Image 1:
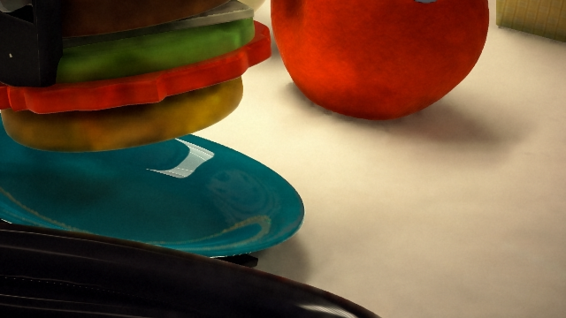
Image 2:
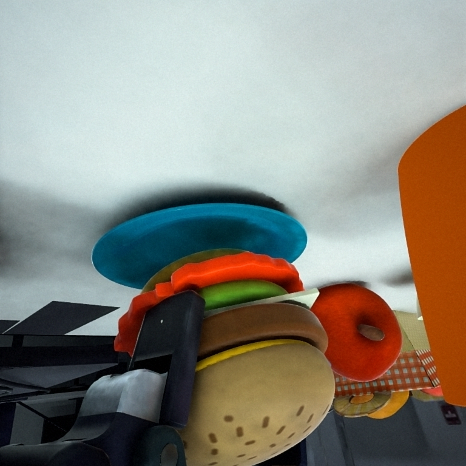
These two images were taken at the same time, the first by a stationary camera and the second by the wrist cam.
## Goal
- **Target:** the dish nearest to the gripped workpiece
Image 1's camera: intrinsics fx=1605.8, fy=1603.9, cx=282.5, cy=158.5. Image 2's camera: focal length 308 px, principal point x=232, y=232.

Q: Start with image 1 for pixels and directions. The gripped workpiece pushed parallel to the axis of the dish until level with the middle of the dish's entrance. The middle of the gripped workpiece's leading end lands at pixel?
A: x=116, y=175
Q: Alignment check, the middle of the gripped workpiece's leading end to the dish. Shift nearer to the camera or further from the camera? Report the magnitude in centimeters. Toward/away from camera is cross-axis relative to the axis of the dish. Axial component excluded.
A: 0.08 cm further
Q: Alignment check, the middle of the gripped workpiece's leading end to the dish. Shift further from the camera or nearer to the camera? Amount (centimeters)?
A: 0.08 cm further
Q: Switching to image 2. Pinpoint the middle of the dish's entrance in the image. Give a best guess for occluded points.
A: x=204, y=260
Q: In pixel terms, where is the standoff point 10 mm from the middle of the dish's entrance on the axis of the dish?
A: x=206, y=280
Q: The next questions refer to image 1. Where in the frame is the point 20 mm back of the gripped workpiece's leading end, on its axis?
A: x=114, y=45
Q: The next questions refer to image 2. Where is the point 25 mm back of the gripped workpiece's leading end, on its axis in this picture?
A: x=220, y=341
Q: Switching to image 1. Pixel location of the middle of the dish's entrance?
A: x=120, y=175
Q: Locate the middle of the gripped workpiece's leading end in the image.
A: x=126, y=120
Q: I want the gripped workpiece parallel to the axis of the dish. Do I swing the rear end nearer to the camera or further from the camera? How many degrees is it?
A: 1° nearer
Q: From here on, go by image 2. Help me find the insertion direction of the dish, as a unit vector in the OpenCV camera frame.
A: [-0.13, -0.88, 0.45]
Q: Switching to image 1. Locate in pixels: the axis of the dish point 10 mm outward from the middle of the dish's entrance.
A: x=127, y=139
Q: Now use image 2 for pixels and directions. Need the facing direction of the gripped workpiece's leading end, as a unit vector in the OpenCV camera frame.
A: [-0.28, -0.69, 0.67]
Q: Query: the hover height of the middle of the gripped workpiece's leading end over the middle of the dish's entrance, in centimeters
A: 1.52
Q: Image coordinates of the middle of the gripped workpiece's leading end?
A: x=206, y=290
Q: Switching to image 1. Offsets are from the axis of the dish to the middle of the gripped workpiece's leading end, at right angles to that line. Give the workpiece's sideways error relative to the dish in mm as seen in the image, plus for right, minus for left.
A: -1.0 mm
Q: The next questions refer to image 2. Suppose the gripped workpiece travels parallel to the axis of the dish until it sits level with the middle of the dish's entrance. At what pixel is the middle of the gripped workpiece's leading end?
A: x=203, y=260
